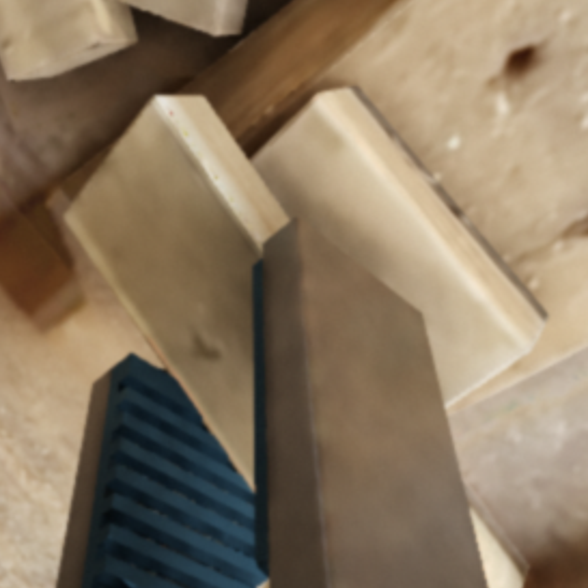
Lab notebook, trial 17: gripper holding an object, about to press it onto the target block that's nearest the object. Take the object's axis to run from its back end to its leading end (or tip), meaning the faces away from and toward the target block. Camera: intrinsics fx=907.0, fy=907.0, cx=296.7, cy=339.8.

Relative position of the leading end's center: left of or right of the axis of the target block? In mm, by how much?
left, 14.2 mm
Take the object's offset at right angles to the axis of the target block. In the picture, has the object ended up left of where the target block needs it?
Yes
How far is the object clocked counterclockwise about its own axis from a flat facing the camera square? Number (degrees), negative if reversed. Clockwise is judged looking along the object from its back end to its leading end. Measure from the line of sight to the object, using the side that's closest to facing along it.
13
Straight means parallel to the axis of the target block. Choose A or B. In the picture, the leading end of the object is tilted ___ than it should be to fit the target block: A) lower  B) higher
A
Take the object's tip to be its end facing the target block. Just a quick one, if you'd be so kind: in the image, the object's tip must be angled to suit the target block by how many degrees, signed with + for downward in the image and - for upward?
-5°
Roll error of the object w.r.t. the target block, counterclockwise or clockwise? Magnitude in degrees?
clockwise, 3°
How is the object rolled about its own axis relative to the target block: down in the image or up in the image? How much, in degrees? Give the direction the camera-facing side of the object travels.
down, 3°
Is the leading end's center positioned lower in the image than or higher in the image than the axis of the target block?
lower
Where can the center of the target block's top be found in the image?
(359, 273)
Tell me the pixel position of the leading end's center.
(257, 298)
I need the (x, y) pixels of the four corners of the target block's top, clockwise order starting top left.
(316, 85), (536, 349), (398, 445), (199, 205)
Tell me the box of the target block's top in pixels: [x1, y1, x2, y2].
[199, 85, 536, 445]
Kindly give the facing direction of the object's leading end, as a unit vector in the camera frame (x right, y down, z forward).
[0.43, -0.24, 0.87]
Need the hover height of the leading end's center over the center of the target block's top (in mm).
2.5 mm
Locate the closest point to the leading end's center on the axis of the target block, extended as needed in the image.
(353, 278)
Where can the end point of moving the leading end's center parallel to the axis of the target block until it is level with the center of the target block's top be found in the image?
(265, 293)
